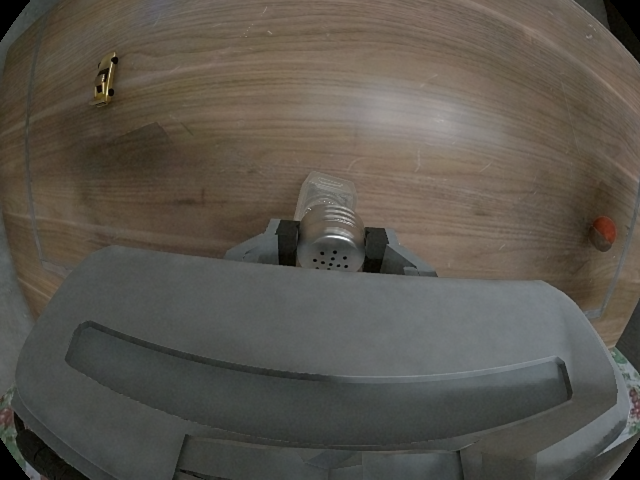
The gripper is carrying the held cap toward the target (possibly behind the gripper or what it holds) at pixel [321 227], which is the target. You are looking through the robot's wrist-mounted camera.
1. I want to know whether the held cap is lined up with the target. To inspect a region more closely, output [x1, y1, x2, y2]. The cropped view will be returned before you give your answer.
[270, 180, 410, 320]
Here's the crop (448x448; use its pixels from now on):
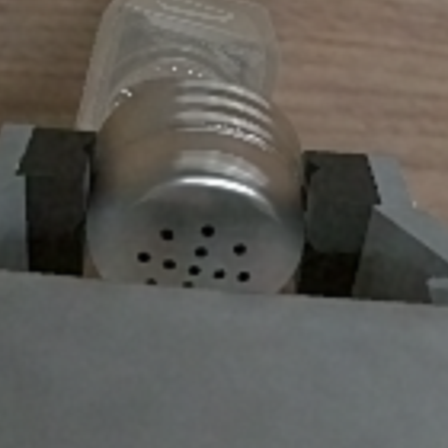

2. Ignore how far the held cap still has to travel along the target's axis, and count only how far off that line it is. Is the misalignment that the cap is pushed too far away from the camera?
No

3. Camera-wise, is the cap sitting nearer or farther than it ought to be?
nearer

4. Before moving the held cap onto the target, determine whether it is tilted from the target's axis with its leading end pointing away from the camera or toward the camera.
Toward

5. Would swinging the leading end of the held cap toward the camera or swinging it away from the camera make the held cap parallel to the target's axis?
Away
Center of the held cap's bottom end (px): (197, 165)
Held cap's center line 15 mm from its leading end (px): (195, 232)
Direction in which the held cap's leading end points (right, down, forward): [0.06, -0.66, 0.75]
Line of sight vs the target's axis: 16.6°
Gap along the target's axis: 9 mm
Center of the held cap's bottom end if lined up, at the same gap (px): (163, 167)
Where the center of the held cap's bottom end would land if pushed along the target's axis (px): (198, 148)
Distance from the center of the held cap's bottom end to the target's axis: 5 mm
